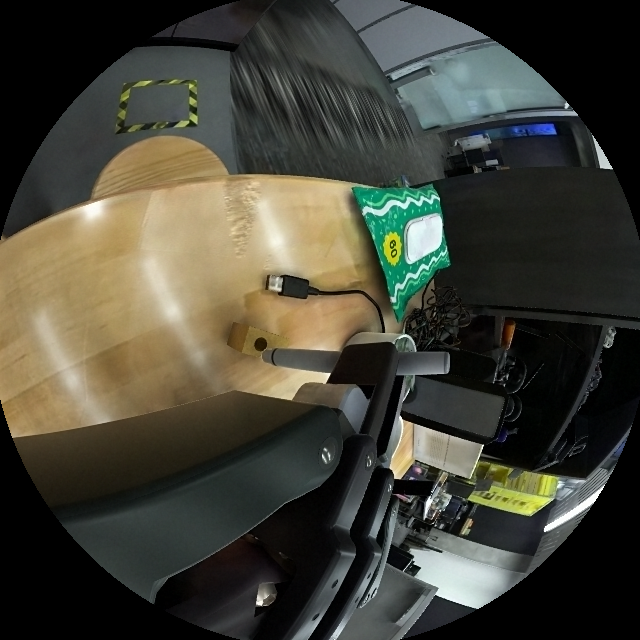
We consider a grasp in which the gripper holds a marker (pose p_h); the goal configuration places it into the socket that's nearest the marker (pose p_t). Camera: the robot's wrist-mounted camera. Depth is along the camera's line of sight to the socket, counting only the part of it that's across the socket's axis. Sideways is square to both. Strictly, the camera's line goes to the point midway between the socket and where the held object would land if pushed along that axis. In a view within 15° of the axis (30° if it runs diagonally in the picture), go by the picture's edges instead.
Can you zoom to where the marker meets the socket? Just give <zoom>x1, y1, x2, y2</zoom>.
<zoom>220, 300, 320, 400</zoom>
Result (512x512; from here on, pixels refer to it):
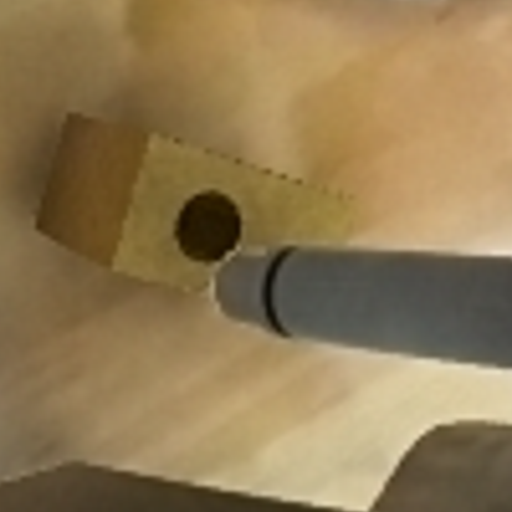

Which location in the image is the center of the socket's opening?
(208, 227)

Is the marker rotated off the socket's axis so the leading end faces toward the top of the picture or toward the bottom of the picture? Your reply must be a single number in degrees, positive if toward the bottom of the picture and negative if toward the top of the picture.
11.3

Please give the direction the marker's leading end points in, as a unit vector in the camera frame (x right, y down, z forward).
[-0.80, 0.06, 0.60]

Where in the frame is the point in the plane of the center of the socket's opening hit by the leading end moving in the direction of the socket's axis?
(176, 271)

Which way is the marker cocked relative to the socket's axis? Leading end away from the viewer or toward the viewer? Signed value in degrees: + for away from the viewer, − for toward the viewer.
-7.5

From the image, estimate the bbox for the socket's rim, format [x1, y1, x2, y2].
[176, 190, 240, 264]

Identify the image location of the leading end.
(205, 284)

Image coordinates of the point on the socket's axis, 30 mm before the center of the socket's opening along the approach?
(338, 273)

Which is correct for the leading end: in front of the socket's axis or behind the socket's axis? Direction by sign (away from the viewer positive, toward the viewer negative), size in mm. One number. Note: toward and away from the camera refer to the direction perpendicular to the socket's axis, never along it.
-2

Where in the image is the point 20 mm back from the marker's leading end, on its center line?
(319, 294)

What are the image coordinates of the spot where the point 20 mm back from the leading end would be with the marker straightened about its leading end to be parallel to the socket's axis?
(291, 322)

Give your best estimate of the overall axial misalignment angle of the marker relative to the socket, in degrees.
13.5
